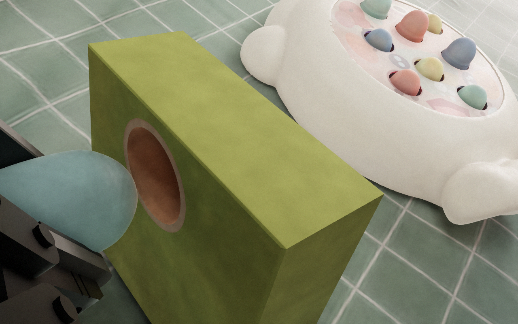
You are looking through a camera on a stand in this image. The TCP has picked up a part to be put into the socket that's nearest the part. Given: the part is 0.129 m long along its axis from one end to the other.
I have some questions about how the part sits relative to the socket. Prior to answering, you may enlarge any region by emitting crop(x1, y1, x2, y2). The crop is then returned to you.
crop(0, 20, 250, 270)
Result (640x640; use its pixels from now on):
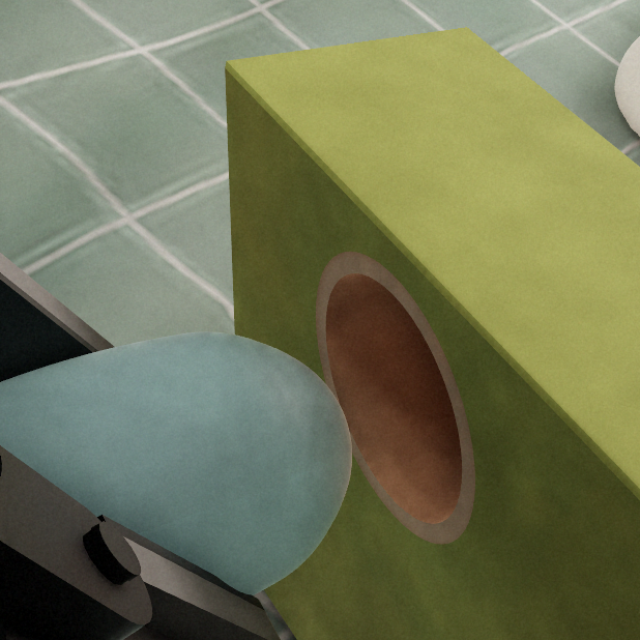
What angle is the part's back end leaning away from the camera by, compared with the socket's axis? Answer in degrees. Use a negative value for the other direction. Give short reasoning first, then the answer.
If it were straight, the part would be seen about 69° from end-on
It's seen about 70° from end-on
Its back end leans 70 - 69 = 1° away from the camera, so its leading end points towards the camera
So: 1
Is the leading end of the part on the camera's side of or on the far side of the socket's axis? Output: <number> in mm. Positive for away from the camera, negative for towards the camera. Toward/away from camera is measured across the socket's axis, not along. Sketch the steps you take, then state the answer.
Leading end at [338, 418], socket at [389, 400]
Gap along the axis ≈ 5.8 mm
Pushed straight in, it lands at [381, 403]
Its miss has a component of 8.6 px away from the camera
Scale that way ≈ 3.3 px/mm
Offset = 8.6 / 3.3 = 2.6 mm
So: 2.6
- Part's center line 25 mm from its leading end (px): [126, 494]
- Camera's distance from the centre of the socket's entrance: 14.6 cm
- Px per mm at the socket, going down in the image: 8.2
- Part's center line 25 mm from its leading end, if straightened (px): [126, 491]
